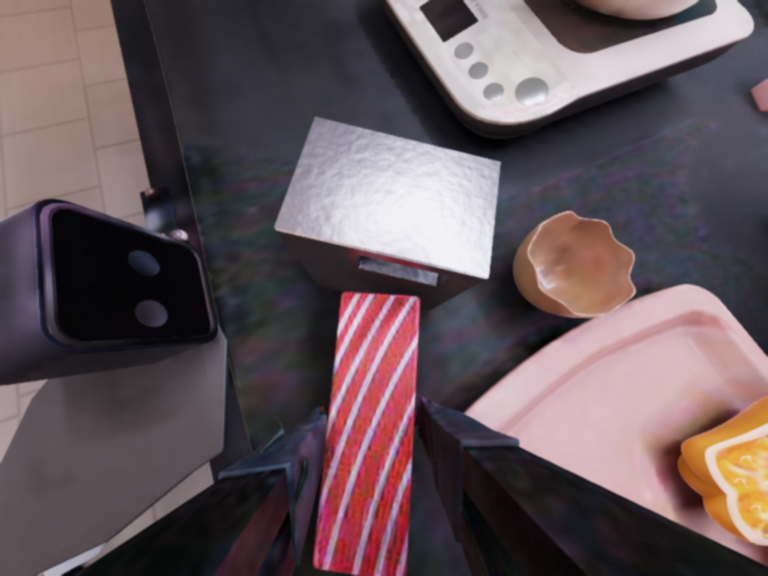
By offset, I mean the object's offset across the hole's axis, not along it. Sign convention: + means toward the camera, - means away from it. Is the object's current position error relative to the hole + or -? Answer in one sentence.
The error is -.
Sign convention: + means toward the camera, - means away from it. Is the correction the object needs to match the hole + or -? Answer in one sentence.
The correction is +.
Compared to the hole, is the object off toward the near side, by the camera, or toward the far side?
Toward the far side, 12 mm.
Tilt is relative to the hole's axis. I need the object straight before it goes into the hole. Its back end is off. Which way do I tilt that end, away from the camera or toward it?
Toward the camera.
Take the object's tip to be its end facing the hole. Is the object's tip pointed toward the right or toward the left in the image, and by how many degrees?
Toward the left, 8°
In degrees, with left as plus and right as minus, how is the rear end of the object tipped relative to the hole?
-8°
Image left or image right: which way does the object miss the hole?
Image left
